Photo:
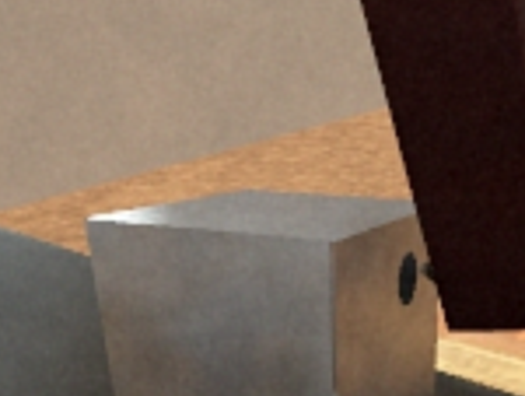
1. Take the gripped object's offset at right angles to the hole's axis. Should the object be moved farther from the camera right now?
Yes
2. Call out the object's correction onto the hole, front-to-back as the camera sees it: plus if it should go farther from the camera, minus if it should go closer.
+6.3 mm
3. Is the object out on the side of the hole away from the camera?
No
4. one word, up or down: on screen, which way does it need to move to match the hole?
down
